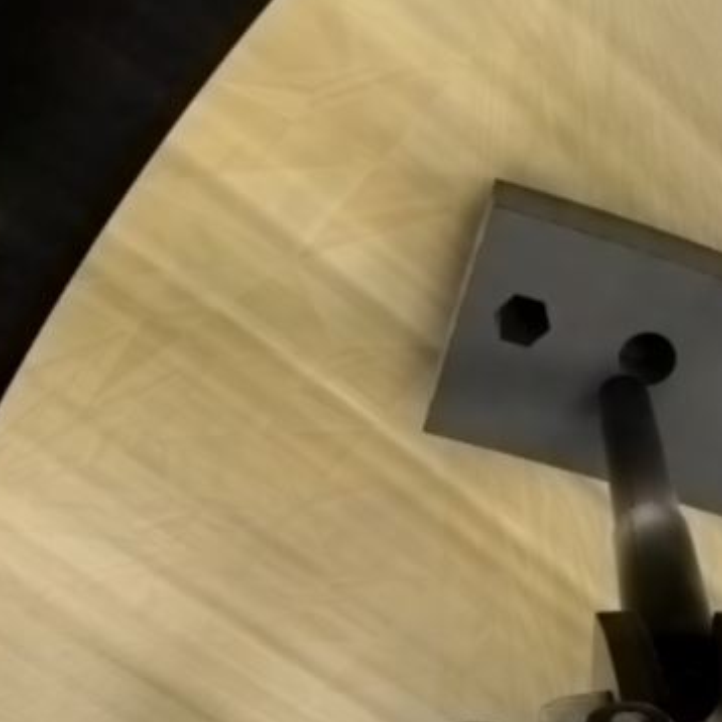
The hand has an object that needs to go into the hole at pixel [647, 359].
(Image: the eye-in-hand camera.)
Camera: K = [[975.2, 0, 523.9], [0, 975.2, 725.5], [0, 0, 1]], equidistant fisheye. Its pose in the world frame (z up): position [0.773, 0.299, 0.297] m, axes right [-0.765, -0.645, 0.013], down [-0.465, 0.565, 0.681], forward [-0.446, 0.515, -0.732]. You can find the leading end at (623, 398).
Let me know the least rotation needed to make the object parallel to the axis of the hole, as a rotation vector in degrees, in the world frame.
[-1, -2, 0]

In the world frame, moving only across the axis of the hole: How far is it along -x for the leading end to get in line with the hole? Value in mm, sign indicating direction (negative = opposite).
-2.1

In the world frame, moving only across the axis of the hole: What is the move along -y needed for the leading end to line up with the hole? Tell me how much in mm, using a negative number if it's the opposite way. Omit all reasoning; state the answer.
12.8

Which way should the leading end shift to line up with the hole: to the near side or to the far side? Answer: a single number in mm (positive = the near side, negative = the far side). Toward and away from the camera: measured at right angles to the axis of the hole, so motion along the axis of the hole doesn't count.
8.6

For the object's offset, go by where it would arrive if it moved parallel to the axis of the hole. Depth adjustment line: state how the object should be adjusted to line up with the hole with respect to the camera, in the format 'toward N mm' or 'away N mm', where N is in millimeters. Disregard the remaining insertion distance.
toward 8.6 mm

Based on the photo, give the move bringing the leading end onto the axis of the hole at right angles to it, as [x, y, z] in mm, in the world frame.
[2.1, -12.8, 0.0]

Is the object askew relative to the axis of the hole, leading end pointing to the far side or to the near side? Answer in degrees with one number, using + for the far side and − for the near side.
2

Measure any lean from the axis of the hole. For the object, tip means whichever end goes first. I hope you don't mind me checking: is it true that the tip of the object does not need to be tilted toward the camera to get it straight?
No

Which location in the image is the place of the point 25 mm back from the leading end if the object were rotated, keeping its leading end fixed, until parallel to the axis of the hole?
(632, 436)

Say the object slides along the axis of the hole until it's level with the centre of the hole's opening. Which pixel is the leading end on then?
(622, 394)
